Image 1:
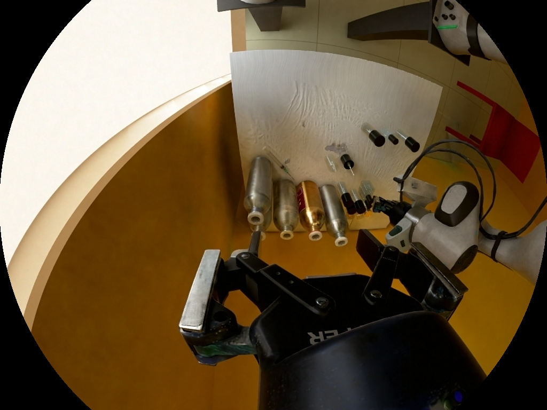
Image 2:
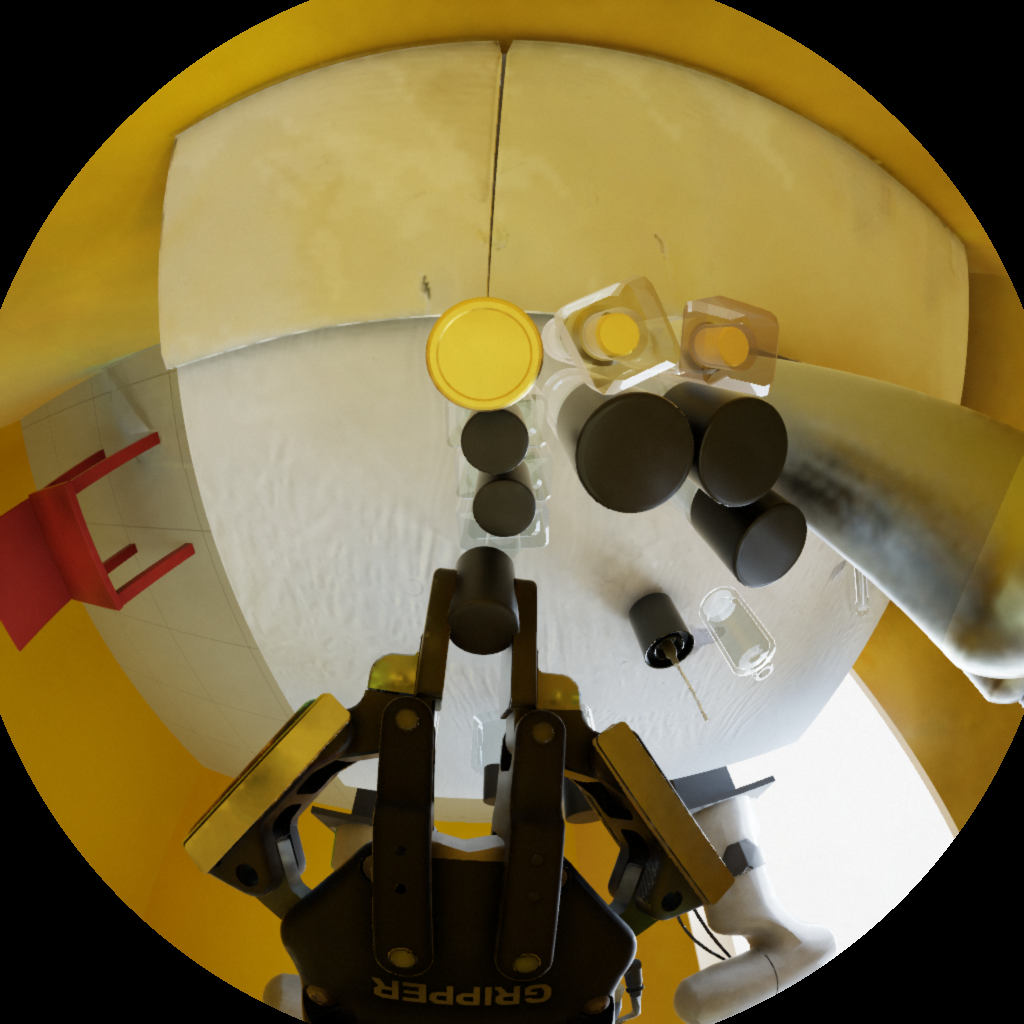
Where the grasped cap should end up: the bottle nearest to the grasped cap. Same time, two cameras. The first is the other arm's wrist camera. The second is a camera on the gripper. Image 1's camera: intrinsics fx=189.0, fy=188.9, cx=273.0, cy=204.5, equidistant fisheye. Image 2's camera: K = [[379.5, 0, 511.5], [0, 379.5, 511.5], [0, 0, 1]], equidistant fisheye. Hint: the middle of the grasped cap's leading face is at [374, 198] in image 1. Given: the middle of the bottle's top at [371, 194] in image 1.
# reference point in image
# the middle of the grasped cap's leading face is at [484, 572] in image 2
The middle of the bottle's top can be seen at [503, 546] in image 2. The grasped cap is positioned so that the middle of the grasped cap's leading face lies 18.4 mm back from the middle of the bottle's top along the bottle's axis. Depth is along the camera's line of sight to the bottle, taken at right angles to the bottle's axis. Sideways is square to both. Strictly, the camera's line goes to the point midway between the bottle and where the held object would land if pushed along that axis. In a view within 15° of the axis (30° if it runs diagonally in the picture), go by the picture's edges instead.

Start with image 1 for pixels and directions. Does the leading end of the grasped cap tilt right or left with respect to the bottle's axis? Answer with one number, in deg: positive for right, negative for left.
1
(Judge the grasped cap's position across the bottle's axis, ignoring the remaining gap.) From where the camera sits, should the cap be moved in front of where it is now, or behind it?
in front
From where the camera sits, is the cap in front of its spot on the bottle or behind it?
behind
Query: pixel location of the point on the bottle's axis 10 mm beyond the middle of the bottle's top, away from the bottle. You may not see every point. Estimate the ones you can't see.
[372, 196]
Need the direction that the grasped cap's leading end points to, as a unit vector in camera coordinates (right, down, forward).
[0.02, -0.70, 0.71]
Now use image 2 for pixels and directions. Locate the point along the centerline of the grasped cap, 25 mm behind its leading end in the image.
[482, 624]
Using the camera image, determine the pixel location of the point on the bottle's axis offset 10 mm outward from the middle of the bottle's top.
[503, 561]
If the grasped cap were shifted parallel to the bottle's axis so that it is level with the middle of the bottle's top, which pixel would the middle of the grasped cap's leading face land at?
[486, 543]
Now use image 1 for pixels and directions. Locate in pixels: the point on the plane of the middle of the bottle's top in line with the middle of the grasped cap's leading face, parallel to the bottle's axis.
[372, 194]
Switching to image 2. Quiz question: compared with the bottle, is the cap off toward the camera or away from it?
Toward it
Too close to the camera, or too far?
Too close.
